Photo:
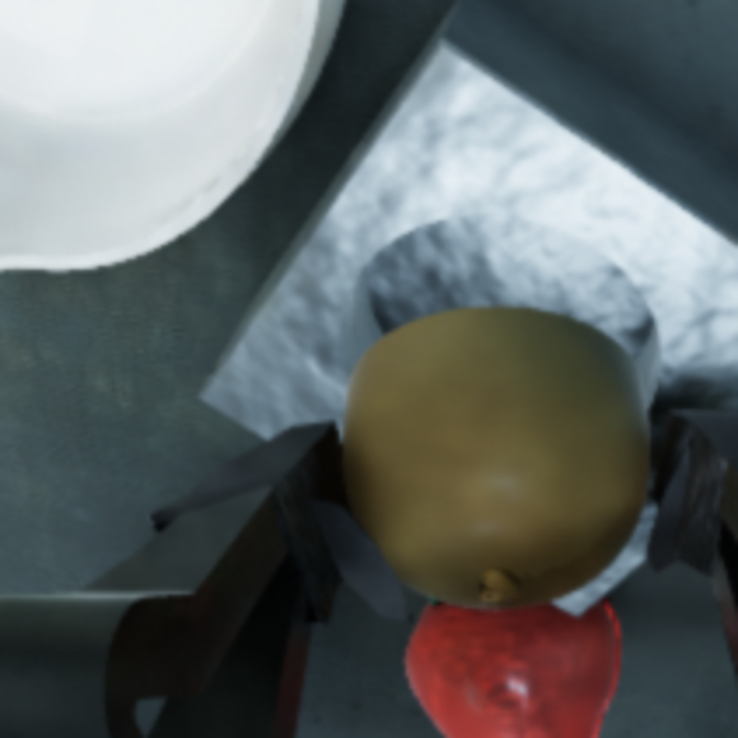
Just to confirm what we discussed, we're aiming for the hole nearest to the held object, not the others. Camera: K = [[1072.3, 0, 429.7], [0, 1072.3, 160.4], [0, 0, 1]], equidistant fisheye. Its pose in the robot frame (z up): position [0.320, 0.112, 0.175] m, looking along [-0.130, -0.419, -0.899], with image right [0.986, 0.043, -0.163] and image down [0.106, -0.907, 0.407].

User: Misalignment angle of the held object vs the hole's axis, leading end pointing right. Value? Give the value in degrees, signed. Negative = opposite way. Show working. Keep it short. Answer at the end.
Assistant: Leading end at (492, 401)
30 mm back along its center line: (499, 571)
If it were straight, that would be at (466, 534)
The difference has a component of 40.7 px right
At about 7.4 px/mm, that's 40.7 / 7.4 = 5.5 mm
Its back end leans asin(5.5 / 30) = 11° that way, so its leading end points left
Answer: -11
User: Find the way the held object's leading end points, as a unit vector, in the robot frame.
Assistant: [-0.16, 0.26, -0.95]
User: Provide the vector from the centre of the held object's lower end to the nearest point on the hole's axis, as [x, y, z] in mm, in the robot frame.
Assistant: [-0.5, 2.8, 0.0]
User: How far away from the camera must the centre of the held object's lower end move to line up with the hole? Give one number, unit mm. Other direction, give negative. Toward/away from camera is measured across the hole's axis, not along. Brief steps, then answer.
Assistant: Leading end at (492, 401), hole at (496, 360)
Gap along the axis ≈ 7.1 mm
Pushed straight in, it lands at (498, 374)
Its miss has a component of 14.0 px away from the camera
Scale that way ≈ 5.06 px/mm
Offset = 14.0 / 5.06 = 2.8 mm
Answer: -2.8
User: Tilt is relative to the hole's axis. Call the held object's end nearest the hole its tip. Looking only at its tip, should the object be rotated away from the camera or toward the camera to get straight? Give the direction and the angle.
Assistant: Away from the camera, 15°
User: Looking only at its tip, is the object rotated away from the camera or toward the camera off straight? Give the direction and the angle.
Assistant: Toward the camera, 15°
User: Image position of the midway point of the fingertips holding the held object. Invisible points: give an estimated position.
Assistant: (497, 425)
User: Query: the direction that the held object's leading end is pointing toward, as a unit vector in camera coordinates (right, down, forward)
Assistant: [0.00, -0.64, 0.77]
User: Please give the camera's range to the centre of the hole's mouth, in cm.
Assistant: 17.2 cm
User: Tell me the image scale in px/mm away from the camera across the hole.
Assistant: 5.1
